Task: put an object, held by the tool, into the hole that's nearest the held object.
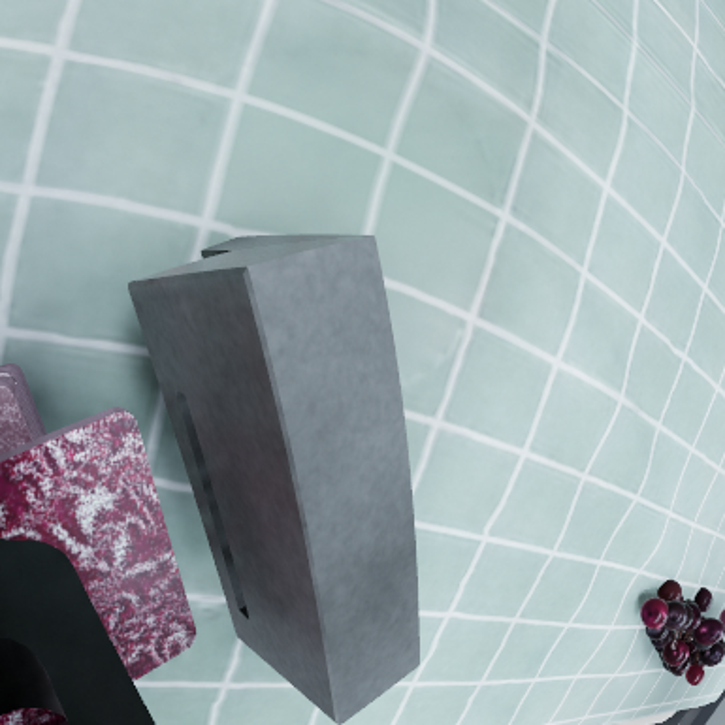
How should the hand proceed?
Tilt the object's back end 10.7° away from the camera, pivoting on its leading end. Twist it 3.4° clockwise, as seen from its back end. Shift the object 2 mm down in the image and 2 mm away from the camera. Then slide it straight in.
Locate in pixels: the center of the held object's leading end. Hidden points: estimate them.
(167, 530)
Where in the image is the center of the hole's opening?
(215, 514)
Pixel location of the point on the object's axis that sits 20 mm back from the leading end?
(89, 573)
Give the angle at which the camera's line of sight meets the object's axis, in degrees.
63.4°
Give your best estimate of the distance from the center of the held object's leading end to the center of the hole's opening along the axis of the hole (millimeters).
12 mm
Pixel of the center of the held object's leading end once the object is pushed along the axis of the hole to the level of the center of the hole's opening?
(213, 506)
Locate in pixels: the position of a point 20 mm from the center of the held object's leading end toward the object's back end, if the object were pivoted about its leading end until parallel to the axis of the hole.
(85, 574)
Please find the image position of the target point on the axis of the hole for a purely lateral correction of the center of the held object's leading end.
(169, 539)
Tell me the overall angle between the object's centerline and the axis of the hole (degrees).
10.7°
